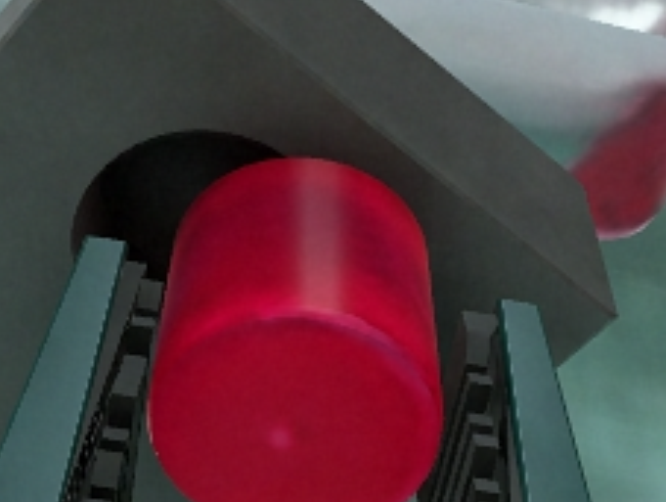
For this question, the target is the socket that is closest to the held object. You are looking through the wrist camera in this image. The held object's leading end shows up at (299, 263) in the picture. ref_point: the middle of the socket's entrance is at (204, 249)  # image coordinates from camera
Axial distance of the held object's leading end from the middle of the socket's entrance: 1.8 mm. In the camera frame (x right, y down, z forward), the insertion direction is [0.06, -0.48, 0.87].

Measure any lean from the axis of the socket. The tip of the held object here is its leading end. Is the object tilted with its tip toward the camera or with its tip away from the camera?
It's tilted 3° with its tip toward the camera.

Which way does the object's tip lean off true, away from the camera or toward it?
Toward

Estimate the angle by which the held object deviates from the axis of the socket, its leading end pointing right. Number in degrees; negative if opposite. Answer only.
-1

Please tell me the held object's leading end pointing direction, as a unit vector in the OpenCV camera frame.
[0.05, -0.54, 0.84]

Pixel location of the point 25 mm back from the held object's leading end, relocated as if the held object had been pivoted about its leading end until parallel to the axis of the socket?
(287, 399)
